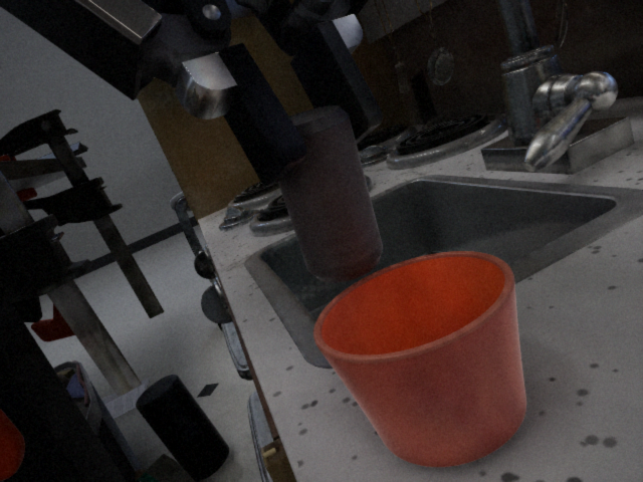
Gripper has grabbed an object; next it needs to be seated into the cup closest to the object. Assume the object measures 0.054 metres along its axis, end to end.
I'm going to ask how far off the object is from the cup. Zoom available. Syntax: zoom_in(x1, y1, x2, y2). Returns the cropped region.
zoom_in(170, 60, 560, 450)
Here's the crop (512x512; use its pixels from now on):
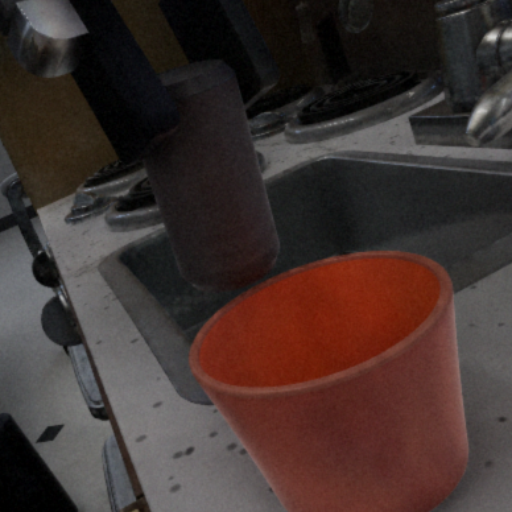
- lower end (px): [232, 269]
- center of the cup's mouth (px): [312, 311]
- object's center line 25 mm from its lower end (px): [207, 184]
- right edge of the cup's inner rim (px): [430, 266]
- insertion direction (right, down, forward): [0.37, 0.89, 0.26]
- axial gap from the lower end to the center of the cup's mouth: 3.1 mm
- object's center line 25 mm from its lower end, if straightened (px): [198, 184]
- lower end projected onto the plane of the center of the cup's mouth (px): [237, 279]
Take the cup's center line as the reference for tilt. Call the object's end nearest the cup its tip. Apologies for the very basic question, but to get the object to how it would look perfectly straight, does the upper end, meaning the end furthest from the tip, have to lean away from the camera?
Yes
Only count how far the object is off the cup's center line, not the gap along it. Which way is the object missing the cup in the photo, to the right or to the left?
It's missing it to the left.
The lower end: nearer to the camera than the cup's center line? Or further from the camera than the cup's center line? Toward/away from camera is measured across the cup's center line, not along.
further
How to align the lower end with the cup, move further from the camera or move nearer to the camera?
nearer
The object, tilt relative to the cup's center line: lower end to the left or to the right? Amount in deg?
left, 5°
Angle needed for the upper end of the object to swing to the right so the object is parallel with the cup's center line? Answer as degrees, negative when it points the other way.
-5
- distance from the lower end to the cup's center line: 38.6 mm
